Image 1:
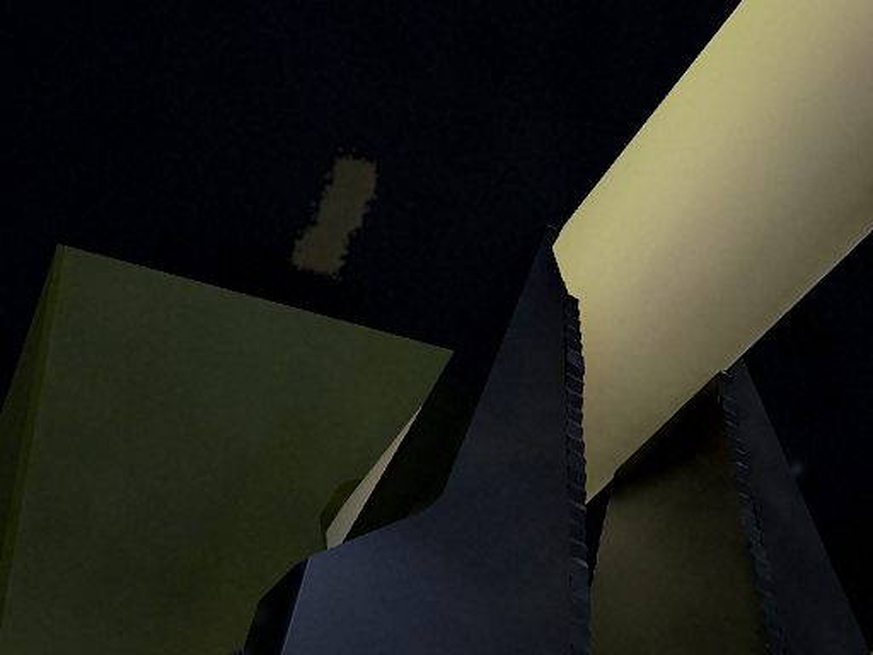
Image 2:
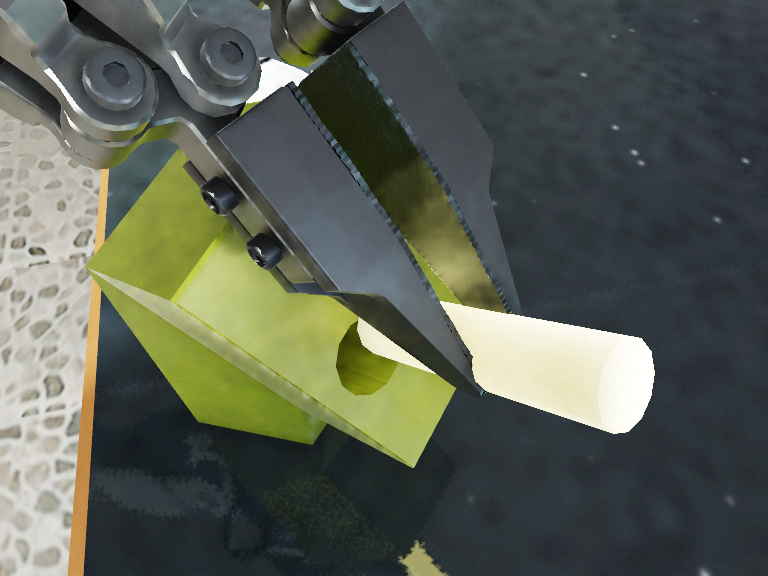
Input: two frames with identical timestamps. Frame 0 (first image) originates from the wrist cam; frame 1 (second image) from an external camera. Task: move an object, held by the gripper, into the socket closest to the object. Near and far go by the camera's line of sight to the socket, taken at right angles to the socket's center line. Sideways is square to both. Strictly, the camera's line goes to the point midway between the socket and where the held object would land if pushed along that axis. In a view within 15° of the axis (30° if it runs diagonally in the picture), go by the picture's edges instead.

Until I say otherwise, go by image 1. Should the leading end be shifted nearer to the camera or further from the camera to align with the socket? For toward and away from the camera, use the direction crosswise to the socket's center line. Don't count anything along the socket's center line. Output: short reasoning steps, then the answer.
Image 1: leading end at (400, 564), socket at (412, 552)
Image 2: leading end at (383, 322), socket at (369, 355)
Let g be the gap along the axis, d the offset away from image 1's camera, and s the offset to the right in image 1
s ≈ -0.3 mm
In image 1 it looks -1.4 mm out along the axis: 0.73 g + 0.68 d = -1.4
In image 2 it looks -7.7 mm across the axis (down is positive): 0.79 d + 0.62 s = -7.7
Solving: g = 6.9 mm, d = -9.5 mm
Answer: further

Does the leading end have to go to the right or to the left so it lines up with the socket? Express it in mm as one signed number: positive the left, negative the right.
-0.3

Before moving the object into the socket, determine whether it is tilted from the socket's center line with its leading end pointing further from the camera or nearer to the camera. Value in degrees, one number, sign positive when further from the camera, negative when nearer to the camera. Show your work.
If it were straight, the object would be seen about 46° from end-on
It's seen about 43° from end-on
Its rear end leans 46 - 43 = 3° nearer to the camera, so its leading end points further from the camera
Answer: +3

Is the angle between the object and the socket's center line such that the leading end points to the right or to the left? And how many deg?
left, 4°
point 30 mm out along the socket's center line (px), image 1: (576, 328)
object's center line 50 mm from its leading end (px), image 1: (815, 106)
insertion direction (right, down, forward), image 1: [-0.45, 0.72, 0.53]
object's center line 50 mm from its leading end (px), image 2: (578, 372)
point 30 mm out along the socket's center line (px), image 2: (467, 389)
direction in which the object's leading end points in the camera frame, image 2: [-0.59, -0.11, 0.80]
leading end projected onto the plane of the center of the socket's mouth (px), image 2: (363, 317)
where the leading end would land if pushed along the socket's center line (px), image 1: (365, 611)

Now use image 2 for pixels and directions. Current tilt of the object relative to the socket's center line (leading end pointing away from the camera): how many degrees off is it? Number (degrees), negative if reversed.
+5

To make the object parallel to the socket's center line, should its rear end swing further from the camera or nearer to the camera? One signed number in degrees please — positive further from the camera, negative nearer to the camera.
+5

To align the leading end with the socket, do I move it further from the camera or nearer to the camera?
further
